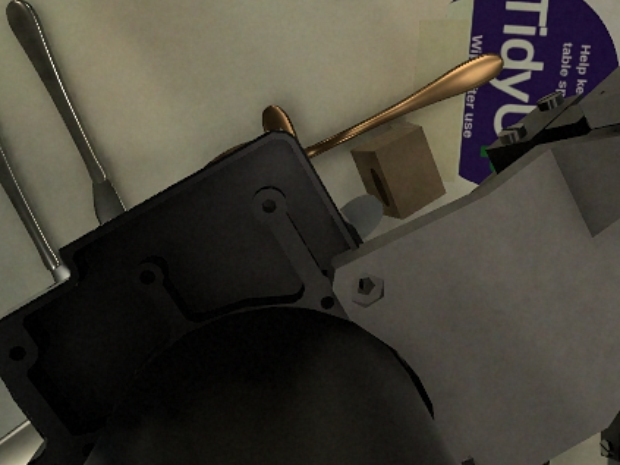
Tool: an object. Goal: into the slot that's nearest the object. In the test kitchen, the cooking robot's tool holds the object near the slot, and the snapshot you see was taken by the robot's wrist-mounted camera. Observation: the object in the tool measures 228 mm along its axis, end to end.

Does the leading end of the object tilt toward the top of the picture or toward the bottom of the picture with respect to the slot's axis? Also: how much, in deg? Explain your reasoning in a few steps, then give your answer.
Leading end at (379, 203)
10 mm back along its center line: (362, 215)
If it were straight, that would be at (360, 213)
The difference has a component of 2.4 px toward the bottom of the picture
At about 2.39 px/mm, that's 2.4 / 2.39 = 1.0 mm
Its tail end leans asin(1.0 / 10) = 6° that way, so its leading end points toward the top of the picture
=> 6° up
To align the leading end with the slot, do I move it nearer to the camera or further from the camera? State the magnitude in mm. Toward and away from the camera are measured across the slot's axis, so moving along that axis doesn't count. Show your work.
Leading end at (379, 203), slot at (380, 187)
Gap along the axis ≈ 9.5 mm
Pushed straight in, it lands at (396, 193)
Its miss has a component of 11.6 px nearer to the camera
Scale that way ≈ 0.95 px/mm
Offset = 11.6 / 0.95 = 12.2 mm
=> 12.2 mm further
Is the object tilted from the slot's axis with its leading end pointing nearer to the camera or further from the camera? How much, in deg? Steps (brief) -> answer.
If it were straight, the object would be seen about 66° from end-on
It's seen about 64° from end-on
Its tail end leans 66 - 64 = 2° nearer to the camera, so its leading end points further from the camera
=> 2° further
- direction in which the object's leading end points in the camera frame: [0.75, -0.49, 0.45]
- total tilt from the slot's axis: 6°
